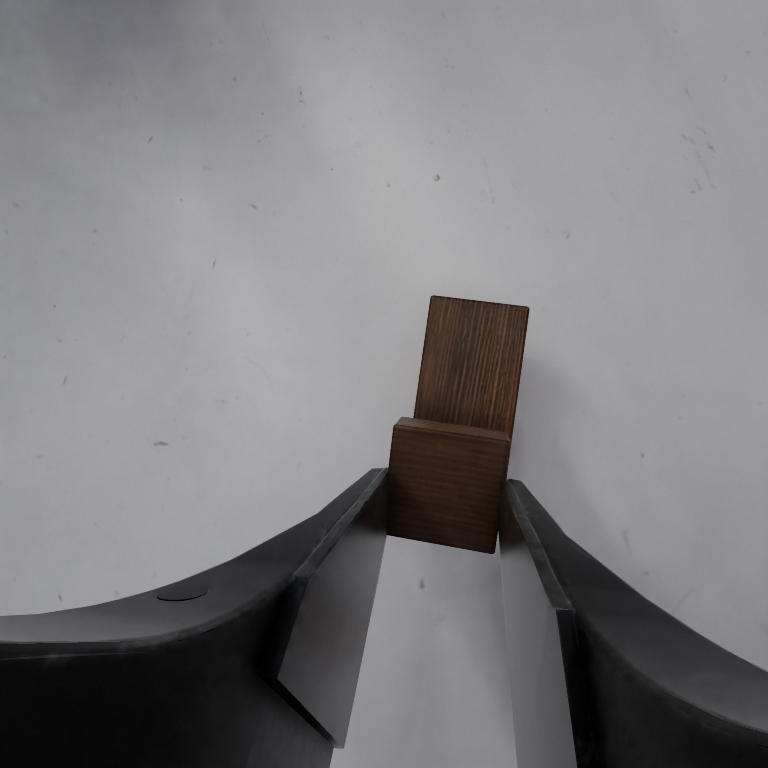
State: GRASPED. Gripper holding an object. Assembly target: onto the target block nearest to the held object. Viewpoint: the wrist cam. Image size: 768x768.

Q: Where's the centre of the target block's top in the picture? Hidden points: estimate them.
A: (466, 398)
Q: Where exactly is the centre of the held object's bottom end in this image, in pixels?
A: (445, 474)
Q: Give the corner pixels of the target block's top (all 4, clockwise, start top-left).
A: (430, 293), (531, 305), (503, 507), (402, 491)
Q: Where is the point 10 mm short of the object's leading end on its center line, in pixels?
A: (444, 484)
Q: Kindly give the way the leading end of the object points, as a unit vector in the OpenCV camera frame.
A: [0.16, -0.09, 0.98]
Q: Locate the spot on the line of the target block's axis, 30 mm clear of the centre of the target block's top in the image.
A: (474, 397)
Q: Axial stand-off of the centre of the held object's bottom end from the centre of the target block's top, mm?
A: Unclear from nearly end-on: about 0 to 16 mm. A side view would help.
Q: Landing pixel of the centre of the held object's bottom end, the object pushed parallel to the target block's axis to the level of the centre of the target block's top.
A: (445, 471)
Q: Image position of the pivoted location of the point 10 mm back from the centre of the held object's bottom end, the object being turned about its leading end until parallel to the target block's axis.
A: (446, 479)
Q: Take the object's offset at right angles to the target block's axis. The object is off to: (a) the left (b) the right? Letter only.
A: a
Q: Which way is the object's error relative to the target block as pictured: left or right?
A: Left
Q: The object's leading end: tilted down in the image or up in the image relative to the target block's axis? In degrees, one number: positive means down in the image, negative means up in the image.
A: -8
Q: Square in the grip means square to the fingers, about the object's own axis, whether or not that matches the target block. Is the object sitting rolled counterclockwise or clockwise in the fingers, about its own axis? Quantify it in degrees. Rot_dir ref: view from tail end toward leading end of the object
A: Clockwise, 6°
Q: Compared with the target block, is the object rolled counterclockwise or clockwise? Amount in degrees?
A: Counterclockwise, 1°
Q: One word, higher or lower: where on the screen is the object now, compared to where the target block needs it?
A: lower
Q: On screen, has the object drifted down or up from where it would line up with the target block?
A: Down
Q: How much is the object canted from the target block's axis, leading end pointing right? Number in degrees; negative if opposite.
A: 4
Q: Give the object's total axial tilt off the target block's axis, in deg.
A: 8°
